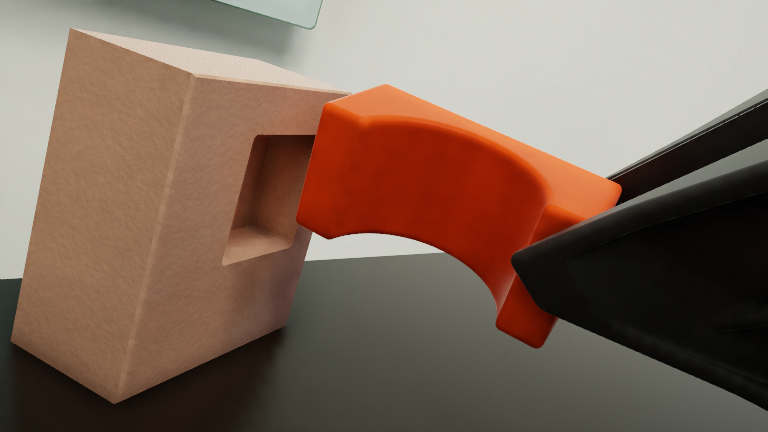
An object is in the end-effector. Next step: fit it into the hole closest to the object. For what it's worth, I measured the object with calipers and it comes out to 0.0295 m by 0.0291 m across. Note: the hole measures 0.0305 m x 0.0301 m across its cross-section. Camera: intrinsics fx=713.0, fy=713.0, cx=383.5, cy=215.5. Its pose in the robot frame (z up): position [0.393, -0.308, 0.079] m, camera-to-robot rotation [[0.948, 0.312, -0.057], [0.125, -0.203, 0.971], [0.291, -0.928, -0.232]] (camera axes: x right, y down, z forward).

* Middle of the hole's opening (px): (275,196)
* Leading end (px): (339,149)
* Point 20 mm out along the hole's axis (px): (347,227)
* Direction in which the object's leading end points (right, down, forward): [-0.85, -0.43, 0.30]
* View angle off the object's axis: 67°
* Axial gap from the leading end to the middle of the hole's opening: 10.3 mm
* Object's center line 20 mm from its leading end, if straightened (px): (416,179)
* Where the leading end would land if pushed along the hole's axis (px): (302,135)
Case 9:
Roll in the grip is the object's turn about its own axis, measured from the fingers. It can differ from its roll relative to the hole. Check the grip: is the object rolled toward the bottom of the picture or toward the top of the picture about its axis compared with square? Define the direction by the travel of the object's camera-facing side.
Up
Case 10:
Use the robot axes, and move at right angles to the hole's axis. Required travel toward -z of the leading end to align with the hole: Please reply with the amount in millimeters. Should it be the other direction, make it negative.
15.0
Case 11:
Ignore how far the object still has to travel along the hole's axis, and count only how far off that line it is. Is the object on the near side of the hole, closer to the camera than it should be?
No
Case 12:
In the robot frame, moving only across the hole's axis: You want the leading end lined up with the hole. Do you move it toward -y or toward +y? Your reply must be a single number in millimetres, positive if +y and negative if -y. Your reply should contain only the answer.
-4.7
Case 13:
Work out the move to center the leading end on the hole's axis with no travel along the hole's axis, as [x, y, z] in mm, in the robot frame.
[-1.5, -4.7, -15.0]
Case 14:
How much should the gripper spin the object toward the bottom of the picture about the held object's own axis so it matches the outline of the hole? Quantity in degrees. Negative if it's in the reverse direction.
-12
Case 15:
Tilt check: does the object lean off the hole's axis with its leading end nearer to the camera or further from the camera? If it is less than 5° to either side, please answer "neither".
neither
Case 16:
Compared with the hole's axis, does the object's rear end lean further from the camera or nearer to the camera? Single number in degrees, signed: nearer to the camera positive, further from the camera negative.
-2
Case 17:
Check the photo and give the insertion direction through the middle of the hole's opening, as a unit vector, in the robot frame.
[-0.96, 0.30, 0.00]
